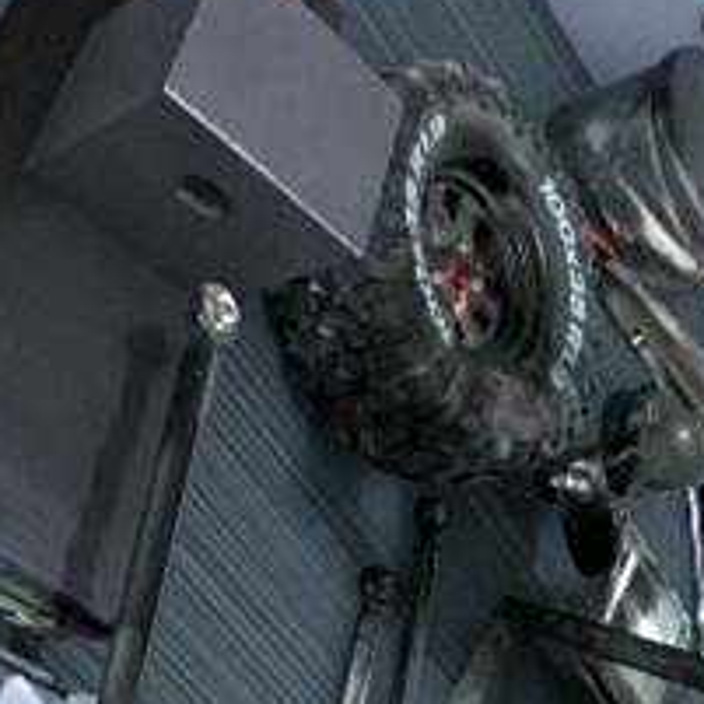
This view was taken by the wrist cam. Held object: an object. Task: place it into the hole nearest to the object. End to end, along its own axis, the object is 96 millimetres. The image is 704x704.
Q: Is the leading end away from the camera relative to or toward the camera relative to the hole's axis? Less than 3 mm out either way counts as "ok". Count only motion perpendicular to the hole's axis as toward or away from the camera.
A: ok
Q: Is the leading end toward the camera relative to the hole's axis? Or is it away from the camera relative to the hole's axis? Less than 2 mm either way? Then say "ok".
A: ok
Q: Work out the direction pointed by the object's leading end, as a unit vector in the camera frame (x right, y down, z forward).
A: [0.19, -0.85, 0.49]
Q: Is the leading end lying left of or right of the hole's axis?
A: right
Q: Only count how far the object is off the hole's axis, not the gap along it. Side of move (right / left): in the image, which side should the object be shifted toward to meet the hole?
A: Left
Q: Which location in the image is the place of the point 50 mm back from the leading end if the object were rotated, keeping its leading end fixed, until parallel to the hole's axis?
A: (116,580)
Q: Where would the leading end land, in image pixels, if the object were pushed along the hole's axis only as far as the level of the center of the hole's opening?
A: (241,214)
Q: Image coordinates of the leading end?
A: (215,291)
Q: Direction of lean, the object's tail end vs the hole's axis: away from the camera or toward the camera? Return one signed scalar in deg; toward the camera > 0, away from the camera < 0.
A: 7
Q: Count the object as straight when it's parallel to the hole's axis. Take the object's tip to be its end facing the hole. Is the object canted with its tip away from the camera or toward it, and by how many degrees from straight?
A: Tip away from the camera, 7°
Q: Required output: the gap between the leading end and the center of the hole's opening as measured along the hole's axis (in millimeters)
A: 16 mm
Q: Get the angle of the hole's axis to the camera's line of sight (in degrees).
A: 55 degrees
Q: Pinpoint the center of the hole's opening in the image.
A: (204,197)
